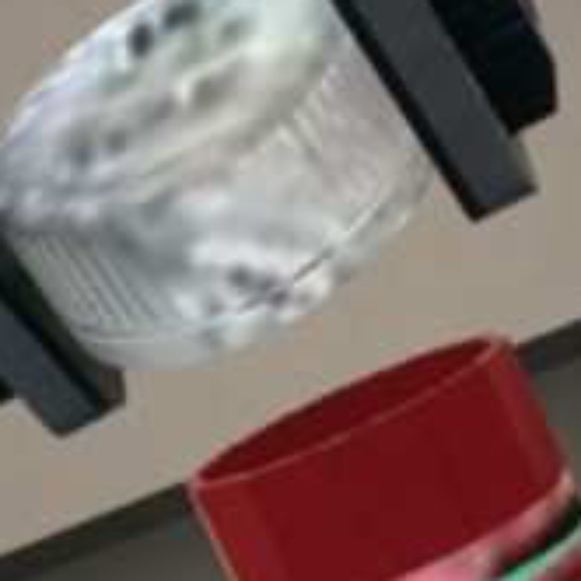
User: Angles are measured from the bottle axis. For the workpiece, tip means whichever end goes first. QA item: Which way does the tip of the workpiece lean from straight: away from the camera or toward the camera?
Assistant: The tip leans 25° away from the camera.
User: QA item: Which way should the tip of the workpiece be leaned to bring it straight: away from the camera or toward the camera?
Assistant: The tip should be leaned 25° toward the camera.
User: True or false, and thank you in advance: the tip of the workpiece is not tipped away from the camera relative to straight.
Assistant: False
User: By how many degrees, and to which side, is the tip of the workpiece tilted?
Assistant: 8° to the right
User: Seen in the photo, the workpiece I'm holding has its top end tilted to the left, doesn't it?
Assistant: Yes
